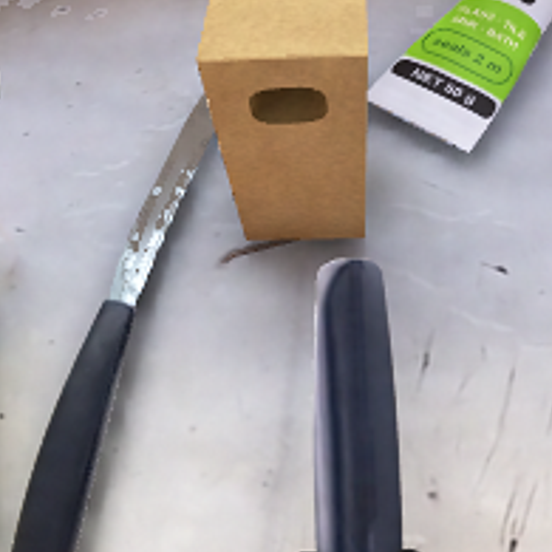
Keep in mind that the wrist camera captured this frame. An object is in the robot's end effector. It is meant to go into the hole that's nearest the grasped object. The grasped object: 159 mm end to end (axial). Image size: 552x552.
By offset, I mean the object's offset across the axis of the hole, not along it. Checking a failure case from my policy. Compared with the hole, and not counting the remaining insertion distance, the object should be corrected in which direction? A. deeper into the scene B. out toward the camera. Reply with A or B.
B
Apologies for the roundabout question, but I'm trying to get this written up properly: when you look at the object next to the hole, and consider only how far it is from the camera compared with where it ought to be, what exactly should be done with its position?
Move it closer to the camera
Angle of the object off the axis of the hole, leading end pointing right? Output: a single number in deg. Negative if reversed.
-1
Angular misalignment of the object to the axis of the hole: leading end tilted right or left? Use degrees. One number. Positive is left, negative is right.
1
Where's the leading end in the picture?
(350, 262)
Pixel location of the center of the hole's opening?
(288, 106)
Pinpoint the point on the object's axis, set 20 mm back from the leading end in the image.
(352, 362)
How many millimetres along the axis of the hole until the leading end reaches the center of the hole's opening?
31.4 mm
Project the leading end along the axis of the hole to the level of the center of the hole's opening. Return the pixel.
(348, 133)
